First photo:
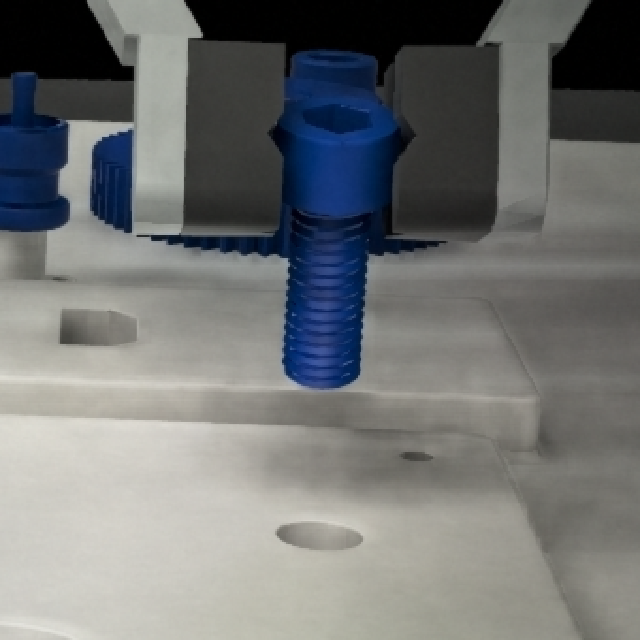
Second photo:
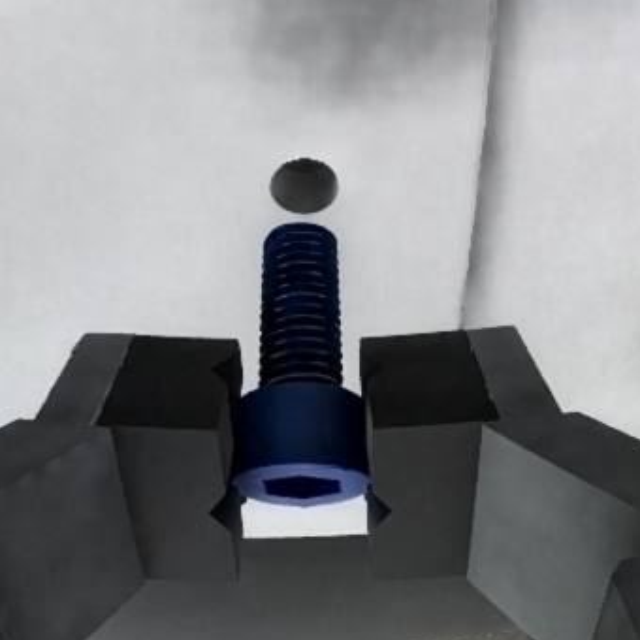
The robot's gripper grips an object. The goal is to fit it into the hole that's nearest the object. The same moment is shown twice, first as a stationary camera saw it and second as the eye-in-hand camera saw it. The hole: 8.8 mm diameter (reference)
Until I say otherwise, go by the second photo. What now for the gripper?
Tilt the object's back end 11° toward the viewer, pivoting on its leading end. Shift the object 0.7 mm to the right and 4.8 mm away from the viewer. Then guide it straight in.
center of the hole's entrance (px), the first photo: [319, 534]
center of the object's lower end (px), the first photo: [320, 370]
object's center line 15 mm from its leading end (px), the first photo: [329, 239]
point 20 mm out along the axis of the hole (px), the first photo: [332, 349]
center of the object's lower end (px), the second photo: [300, 241]
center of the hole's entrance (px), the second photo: [304, 187]
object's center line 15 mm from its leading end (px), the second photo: [300, 361]
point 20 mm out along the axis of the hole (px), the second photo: [307, 295]
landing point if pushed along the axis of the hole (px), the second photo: [298, 157]
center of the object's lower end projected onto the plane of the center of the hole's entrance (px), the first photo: [311, 519]
